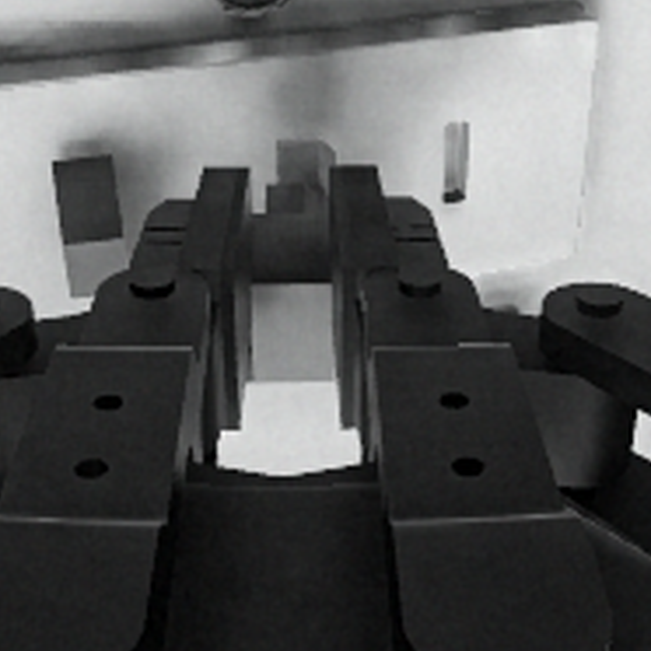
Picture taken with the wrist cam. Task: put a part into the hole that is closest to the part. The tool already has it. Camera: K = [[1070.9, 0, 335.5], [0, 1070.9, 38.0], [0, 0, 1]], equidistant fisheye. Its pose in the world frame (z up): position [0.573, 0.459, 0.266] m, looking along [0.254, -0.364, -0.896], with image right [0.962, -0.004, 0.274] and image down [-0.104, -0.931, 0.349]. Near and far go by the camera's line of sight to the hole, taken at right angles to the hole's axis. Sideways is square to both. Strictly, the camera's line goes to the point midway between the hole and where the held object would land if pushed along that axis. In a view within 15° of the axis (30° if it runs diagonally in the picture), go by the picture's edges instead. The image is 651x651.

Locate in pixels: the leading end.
(293, 222)
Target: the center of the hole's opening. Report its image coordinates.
(307, 186)
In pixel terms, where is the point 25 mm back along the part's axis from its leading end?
(292, 331)
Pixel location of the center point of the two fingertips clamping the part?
(290, 247)
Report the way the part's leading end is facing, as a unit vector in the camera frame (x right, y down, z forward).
[-0.03, -0.50, 0.86]
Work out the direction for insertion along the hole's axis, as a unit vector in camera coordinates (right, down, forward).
[-0.27, -0.35, 0.90]
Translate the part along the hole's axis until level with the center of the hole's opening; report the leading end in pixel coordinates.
(284, 204)
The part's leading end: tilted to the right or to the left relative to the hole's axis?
Right
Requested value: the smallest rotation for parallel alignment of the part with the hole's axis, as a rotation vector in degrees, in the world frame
[-9, 14, 0]
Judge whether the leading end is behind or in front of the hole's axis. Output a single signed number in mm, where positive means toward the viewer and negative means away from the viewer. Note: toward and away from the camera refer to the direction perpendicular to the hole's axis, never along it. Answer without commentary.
-1.2
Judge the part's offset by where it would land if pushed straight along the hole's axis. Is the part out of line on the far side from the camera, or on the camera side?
On the far side from the camera, 1.2 mm.
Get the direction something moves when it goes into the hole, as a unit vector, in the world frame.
[0.00, 0.00, -1.00]
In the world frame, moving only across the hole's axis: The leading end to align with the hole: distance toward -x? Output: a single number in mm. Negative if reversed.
-4.2
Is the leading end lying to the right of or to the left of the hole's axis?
Left
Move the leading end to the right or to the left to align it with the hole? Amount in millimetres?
Right, 5.0 mm
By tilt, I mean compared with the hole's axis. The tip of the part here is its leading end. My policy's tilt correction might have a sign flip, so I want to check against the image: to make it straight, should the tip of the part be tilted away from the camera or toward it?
The tip should be tilted away from the camera.
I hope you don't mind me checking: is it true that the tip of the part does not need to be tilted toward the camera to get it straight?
Yes
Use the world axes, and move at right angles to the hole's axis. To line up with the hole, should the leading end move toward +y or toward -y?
+y
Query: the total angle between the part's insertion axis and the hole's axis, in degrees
17°
